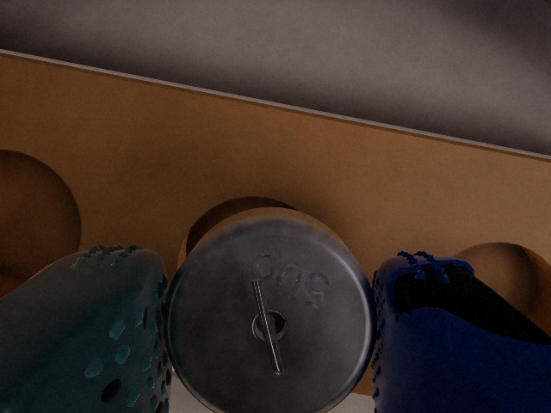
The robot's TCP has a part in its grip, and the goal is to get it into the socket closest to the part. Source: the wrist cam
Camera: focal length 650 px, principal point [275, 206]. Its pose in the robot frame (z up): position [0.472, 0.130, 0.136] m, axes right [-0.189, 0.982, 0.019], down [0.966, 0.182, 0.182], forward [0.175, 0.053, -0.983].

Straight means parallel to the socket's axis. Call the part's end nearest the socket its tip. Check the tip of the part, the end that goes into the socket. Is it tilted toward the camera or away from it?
Away from it
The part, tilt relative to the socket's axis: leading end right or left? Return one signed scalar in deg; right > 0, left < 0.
1
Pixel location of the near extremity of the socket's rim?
[253, 196]
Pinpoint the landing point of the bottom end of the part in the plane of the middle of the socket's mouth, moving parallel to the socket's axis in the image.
[269, 254]
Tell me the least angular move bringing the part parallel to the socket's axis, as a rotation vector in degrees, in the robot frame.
[-2, 5, 0]
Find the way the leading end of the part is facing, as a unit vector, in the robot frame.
[0.08, 0.03, -1.00]
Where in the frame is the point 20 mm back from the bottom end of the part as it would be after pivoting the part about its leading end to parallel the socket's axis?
[273, 356]
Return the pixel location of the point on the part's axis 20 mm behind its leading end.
[270, 340]
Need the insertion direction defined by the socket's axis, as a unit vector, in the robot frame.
[0.00, 0.00, -1.00]
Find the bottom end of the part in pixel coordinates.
[270, 296]
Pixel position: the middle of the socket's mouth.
[253, 270]
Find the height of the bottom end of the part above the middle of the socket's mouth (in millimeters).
22.4 mm
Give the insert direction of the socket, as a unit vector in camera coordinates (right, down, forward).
[-0.02, -0.18, 0.98]
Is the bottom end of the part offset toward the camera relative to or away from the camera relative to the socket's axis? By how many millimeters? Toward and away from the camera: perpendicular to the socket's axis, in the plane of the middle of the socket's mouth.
toward, 2.9 mm
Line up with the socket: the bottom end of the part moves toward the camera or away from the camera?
away
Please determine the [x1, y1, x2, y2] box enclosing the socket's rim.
[177, 196, 328, 341]
